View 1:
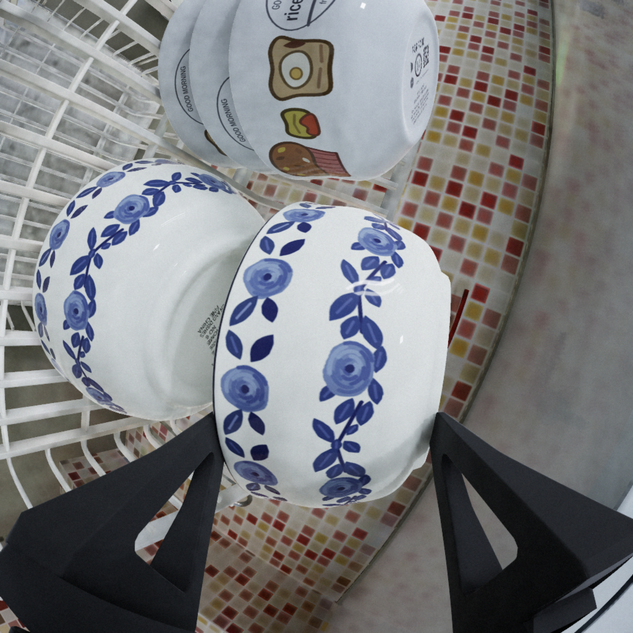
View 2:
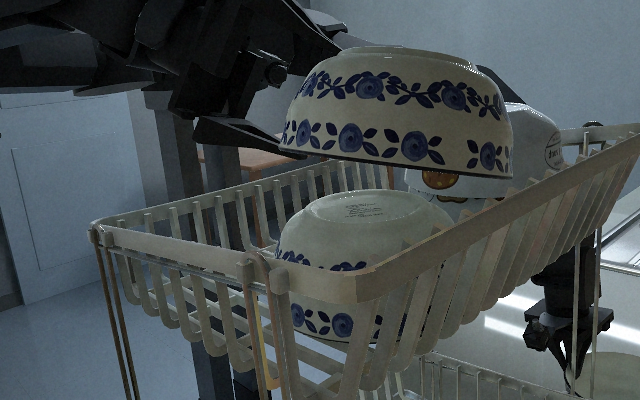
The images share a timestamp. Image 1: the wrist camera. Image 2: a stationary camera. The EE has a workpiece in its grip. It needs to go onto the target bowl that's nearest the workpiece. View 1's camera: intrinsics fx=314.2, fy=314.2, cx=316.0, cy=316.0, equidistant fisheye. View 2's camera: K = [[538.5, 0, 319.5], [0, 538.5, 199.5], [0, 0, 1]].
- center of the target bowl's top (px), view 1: (227, 328)
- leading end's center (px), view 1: (306, 353)
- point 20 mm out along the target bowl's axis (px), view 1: (259, 344)
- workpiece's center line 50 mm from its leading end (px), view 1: (401, 367)
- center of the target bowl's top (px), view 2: (365, 204)
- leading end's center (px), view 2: (392, 164)
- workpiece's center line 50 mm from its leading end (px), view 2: (402, 89)
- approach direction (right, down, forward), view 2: [0.08, 0.96, 0.27]
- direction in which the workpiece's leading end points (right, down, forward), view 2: [-0.12, 0.99, 0.10]
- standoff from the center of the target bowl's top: 33.0 mm
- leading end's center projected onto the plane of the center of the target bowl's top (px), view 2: (394, 211)
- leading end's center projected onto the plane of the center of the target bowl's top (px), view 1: (256, 329)
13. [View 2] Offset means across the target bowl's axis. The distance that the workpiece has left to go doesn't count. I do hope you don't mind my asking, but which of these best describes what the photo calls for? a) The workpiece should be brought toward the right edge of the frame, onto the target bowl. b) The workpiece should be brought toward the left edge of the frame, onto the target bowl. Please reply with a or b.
b
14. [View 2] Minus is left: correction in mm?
-20.0 mm
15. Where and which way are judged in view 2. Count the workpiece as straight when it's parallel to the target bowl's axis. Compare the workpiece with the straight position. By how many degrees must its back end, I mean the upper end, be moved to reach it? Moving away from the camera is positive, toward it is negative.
-11°
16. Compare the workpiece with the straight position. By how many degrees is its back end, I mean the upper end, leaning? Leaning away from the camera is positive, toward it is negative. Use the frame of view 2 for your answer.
+11°
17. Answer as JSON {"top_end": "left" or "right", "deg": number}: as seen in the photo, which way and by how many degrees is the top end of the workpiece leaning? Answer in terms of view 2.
{"top_end": "right", "deg": 11}
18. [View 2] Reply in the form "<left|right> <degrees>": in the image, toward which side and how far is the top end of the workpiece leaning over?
right 11
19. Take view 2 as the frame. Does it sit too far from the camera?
No.
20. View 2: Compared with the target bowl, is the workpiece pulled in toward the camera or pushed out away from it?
Pulled in
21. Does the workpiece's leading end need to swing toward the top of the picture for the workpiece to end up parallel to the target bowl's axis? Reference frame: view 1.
yes
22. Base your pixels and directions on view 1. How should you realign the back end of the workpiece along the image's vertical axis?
Tilt it down
